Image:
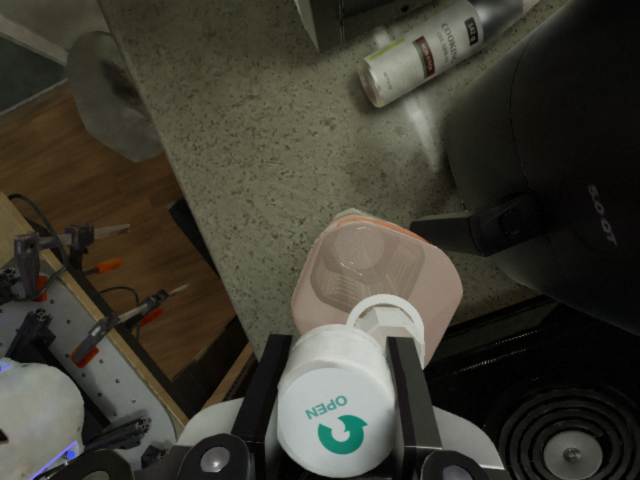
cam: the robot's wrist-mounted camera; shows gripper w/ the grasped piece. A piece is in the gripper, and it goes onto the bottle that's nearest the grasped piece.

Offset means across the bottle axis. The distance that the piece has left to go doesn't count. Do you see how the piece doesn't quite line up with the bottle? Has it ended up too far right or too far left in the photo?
It's ended up too far left.
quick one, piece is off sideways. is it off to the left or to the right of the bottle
to the left
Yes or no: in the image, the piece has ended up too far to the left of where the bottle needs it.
Yes
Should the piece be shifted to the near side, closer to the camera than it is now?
No
